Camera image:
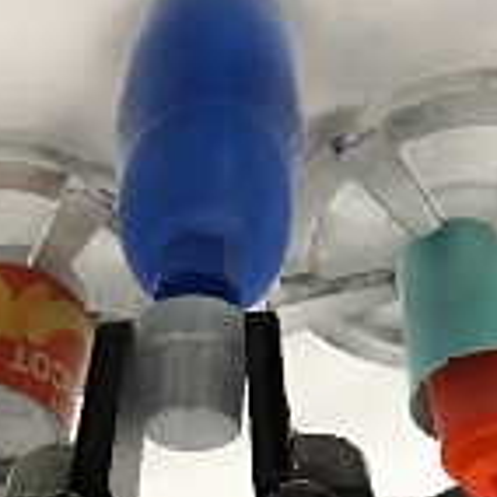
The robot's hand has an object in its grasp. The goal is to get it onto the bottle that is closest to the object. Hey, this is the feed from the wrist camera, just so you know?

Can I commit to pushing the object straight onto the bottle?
No. Tilt the object's back end 3° left and 10° towards the camera, pivoting on its leading end. Then slide it straight on.
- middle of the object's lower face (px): (193, 329)
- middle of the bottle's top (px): (196, 299)
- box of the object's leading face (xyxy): [133, 293, 253, 361]
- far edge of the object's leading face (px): (190, 361)
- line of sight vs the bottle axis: 43°
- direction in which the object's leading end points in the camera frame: [0.04, -0.80, 0.59]
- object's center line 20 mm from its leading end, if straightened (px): (187, 404)
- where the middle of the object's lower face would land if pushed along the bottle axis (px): (195, 299)
